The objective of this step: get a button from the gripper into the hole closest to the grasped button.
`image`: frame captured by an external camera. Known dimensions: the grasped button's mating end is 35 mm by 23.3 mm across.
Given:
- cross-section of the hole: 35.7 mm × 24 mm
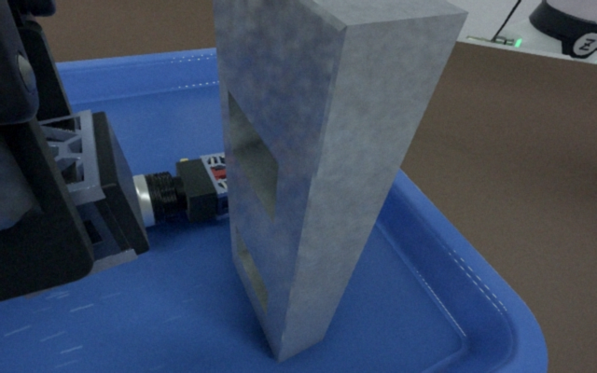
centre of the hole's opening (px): (250, 155)
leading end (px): (126, 176)
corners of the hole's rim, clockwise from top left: (227, 88), (278, 164), (273, 224), (231, 149)
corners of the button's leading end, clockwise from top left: (104, 109), (132, 172), (151, 251), (118, 182)
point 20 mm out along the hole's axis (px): (181, 173)
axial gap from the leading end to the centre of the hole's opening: 33 mm
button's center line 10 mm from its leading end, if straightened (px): (82, 187)
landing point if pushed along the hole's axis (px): (248, 146)

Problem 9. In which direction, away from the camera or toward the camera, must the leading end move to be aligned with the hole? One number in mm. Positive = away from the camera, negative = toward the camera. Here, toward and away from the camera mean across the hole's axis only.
1

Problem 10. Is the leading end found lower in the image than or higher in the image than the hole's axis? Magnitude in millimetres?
higher, 3 mm

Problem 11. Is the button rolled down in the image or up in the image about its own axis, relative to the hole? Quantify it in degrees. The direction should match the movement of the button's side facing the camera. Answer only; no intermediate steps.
up, 8°

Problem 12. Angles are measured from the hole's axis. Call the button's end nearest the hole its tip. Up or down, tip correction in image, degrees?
Down 2°

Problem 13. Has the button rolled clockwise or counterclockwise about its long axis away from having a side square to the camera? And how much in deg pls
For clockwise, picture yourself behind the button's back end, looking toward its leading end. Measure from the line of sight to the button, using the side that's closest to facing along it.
clockwise, 34°

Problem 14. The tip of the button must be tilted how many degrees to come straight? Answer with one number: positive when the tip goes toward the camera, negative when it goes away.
-2°
